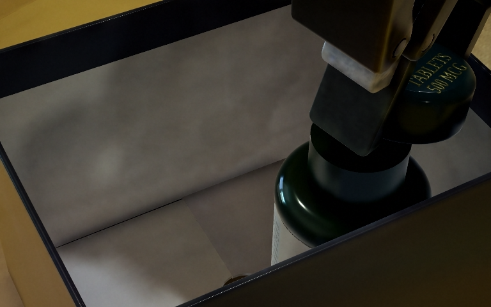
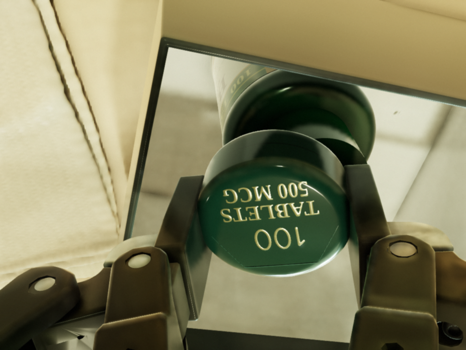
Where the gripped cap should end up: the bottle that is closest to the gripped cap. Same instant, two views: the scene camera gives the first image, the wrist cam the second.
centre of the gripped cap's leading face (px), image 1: [399, 108]
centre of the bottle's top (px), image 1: [361, 135]
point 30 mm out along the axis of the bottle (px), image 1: [372, 59]
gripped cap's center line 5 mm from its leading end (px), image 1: [403, 94]
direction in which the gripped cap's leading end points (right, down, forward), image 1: [-0.12, 0.81, 0.58]
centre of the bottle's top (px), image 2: [316, 184]
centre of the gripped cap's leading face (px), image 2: [275, 189]
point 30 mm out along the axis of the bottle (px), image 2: [344, 255]
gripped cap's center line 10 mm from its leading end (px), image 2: [273, 213]
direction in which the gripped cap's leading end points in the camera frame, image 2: [0.10, -0.60, 0.79]
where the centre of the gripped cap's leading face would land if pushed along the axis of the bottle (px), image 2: [272, 177]
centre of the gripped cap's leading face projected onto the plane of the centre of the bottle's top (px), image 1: [397, 120]
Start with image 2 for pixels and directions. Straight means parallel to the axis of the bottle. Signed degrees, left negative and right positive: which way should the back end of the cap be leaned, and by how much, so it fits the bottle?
+11.7°
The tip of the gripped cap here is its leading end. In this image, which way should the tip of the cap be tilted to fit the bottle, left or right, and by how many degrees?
Left, 11.7 degrees
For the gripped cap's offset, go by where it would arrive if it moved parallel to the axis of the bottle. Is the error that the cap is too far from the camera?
No
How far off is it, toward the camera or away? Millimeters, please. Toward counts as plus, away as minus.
+7.1 mm
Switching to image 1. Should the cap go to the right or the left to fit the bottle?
It should go to the left.
